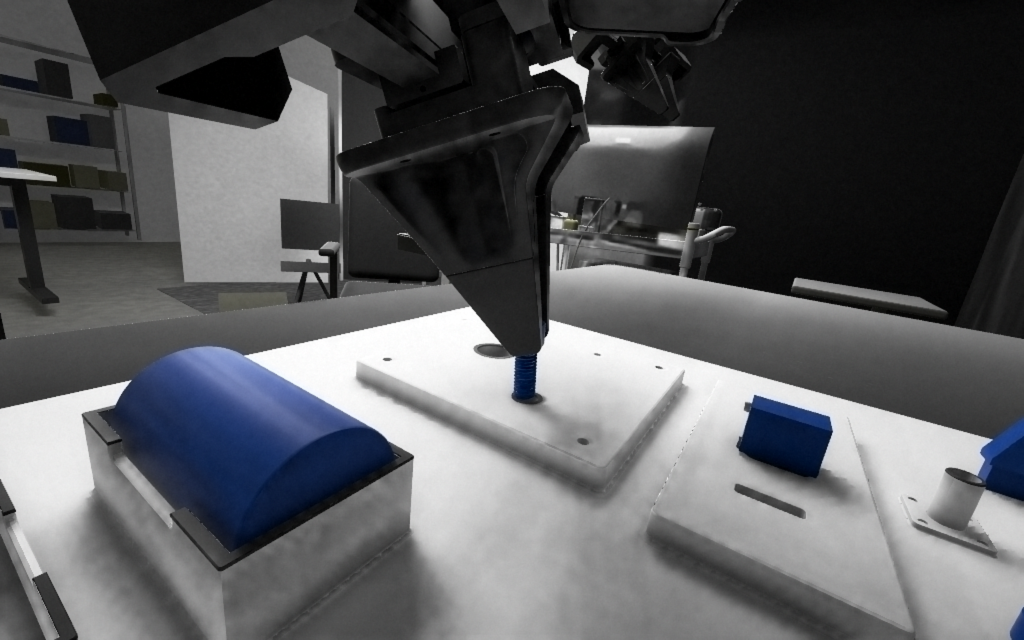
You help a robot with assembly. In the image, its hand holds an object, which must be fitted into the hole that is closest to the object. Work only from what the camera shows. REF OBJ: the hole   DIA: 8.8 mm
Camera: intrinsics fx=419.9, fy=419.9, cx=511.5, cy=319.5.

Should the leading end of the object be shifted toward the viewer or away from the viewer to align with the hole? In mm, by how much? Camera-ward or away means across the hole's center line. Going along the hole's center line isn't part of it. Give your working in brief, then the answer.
Bottom at (524, 395), hole at (526, 396)
Gap along the axis ≈ 0.9 mm
Pushed straight in, it lands at (523, 397)
Its miss has a component of 0.8 px toward the viewer
Scale that way ≈ 1.17 px/mm
Offset = 0.8 / 1.17 = 0.7 mm
=> away, 0.7 mm

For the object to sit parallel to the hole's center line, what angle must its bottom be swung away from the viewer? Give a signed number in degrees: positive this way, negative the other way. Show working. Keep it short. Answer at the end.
If it were straight, the object would be seen about 65° from end-on
It's seen about 64° from end-on
Its rear end leans 65 - 64 = 1° toward the viewer, so its bottom points away from the viewer
=> -1

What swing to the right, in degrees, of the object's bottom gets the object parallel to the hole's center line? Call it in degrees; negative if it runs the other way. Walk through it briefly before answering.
Bottom at (524, 395)
10 mm back along its center line: (525, 370)
If it were straight, that would be at (527, 370)
The difference has a component of 2.2 px to the left
At about 2.74 px/mm, that's 2.2 / 2.74 = 0.8 mm
Its rear end leans asin(0.8 / 10) = 5° that way, so its bottom points to the right
=> -5

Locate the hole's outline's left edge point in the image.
(515, 395)

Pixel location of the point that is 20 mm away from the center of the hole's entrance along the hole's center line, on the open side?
(533, 346)
